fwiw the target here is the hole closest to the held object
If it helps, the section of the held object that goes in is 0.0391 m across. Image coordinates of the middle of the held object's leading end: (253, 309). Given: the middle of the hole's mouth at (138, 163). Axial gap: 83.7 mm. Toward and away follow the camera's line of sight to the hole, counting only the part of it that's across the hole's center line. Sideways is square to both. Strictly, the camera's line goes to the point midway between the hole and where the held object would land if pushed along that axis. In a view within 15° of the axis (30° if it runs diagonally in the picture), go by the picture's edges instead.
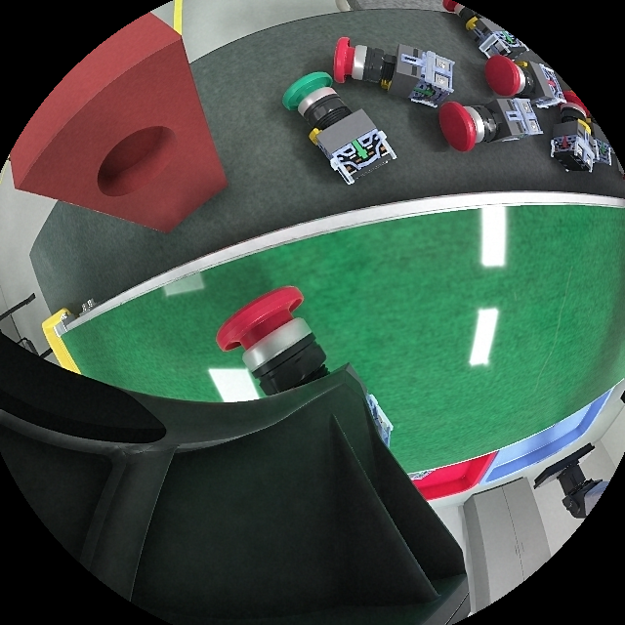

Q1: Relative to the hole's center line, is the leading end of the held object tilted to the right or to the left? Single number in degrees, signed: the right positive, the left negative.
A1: 6.7
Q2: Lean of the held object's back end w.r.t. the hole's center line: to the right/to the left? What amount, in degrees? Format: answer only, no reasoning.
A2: 6.7 degrees left
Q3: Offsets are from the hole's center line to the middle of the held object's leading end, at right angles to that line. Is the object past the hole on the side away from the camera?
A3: Yes
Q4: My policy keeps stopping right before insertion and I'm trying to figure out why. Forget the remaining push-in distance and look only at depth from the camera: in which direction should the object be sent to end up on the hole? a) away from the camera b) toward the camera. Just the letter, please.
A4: b
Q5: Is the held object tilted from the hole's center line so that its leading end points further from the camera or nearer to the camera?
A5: Further
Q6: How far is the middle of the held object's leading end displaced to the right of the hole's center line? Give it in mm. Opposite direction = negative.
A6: 3
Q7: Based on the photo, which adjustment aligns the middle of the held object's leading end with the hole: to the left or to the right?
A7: Left
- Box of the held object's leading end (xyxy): [215, 282, 289, 332]
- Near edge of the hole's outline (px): (122, 139)
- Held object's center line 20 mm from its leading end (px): (280, 350)
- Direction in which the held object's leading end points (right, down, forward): [-0.56, -0.82, 0.07]
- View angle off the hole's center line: 52.7 degrees
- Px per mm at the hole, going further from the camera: 1.2
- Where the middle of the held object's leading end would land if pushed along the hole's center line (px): (145, 160)
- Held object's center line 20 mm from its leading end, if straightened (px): (283, 345)
